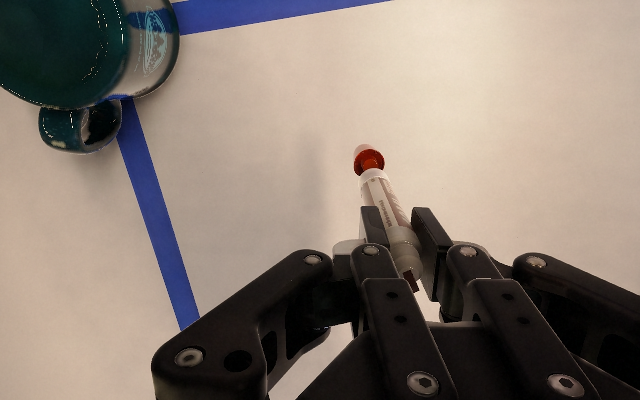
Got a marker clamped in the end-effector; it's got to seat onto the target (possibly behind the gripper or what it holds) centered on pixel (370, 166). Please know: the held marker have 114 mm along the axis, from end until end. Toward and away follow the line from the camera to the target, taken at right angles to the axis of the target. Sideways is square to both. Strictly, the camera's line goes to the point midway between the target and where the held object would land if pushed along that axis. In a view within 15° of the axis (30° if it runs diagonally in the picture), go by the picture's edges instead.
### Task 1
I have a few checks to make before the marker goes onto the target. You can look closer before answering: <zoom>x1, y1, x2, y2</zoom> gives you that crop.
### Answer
<zoom>320, 150, 420, 250</zoom>
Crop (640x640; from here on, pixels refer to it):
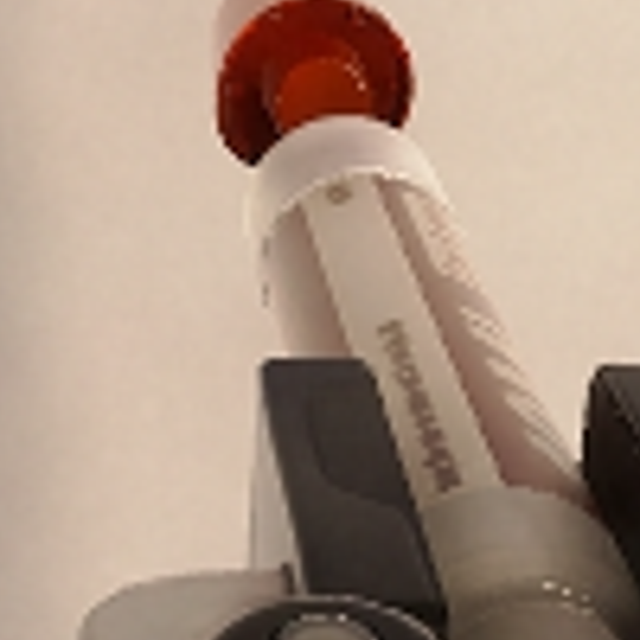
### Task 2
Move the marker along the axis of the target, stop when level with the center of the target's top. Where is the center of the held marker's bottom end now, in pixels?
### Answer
x=339, y=203
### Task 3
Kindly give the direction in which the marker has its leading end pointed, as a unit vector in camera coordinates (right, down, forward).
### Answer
[0.00, -0.35, 0.94]
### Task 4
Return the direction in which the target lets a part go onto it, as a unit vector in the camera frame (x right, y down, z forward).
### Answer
[-0.02, -0.34, 0.94]
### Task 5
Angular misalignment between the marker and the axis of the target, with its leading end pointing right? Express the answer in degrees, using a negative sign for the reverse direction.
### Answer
1.5
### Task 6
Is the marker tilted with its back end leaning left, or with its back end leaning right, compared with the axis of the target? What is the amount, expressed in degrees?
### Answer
Left, 1.5 deg
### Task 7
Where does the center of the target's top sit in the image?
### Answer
x=324, y=106
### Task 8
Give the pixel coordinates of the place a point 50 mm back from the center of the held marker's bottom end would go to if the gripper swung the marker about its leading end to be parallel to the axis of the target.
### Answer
x=438, y=415
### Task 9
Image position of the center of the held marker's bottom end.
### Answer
x=341, y=208
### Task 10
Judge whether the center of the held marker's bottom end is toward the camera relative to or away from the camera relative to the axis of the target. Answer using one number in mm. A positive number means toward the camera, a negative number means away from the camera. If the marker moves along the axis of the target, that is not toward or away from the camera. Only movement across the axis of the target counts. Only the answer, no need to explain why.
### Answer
-9.0
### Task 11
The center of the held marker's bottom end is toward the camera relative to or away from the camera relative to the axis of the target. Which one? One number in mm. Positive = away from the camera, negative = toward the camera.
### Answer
9.0
